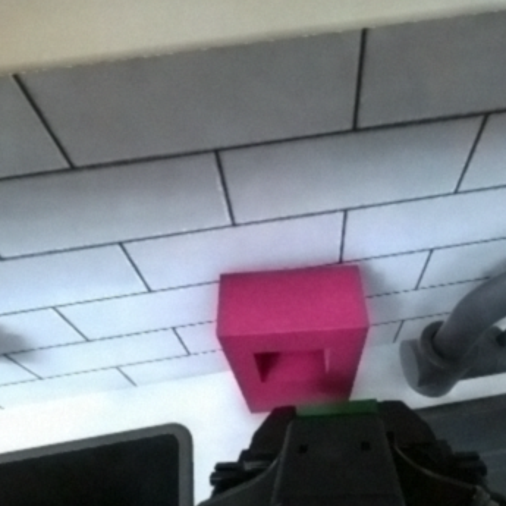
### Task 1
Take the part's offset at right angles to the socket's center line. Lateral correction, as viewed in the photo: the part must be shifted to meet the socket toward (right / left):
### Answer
Left
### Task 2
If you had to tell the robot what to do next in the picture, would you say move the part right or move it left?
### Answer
I'd say move it left.
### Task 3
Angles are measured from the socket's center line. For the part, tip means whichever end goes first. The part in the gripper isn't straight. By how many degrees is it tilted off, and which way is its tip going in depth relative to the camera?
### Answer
12.7°, tip toward the camera
